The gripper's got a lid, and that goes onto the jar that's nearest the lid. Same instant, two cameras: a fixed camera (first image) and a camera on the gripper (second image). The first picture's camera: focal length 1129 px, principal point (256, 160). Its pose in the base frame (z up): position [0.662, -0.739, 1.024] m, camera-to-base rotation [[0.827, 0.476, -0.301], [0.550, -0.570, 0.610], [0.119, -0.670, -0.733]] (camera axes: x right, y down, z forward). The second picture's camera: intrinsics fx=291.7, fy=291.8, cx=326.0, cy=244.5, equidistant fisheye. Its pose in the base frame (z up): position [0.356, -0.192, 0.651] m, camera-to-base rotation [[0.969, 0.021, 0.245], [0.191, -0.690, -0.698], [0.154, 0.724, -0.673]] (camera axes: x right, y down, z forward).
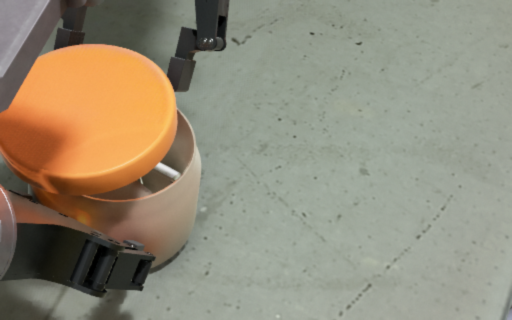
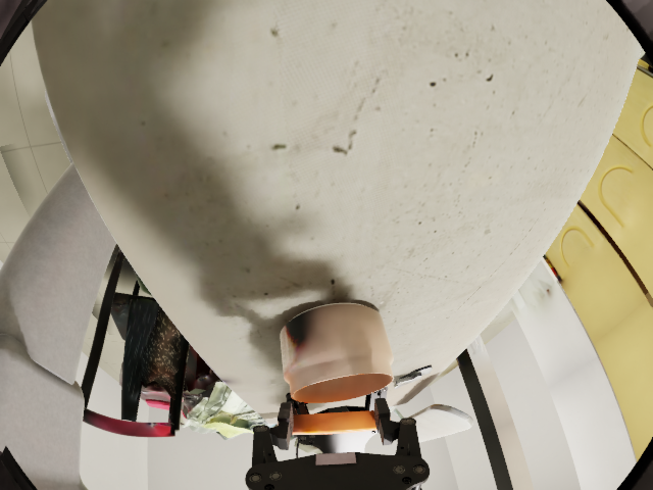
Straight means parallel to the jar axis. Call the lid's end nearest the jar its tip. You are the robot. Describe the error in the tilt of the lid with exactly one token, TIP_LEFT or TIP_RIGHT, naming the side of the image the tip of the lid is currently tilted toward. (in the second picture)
TIP_RIGHT
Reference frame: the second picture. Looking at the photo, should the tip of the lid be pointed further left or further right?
It should be pointed further left.
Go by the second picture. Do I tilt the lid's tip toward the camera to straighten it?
No.
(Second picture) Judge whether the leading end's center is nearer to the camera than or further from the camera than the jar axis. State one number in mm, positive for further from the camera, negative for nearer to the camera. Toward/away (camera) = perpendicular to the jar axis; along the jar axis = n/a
11.6
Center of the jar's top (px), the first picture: (116, 141)
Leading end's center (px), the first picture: (87, 124)
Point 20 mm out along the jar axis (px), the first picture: (117, 114)
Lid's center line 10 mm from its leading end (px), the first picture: (84, 111)
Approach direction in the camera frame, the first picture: [-0.12, 0.67, 0.73]
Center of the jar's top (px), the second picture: (343, 390)
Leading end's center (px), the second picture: (333, 417)
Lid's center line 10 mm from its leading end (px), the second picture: (334, 428)
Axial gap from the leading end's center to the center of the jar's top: 18.8 mm
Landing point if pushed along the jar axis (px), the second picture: (330, 395)
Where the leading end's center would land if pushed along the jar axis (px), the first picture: (86, 150)
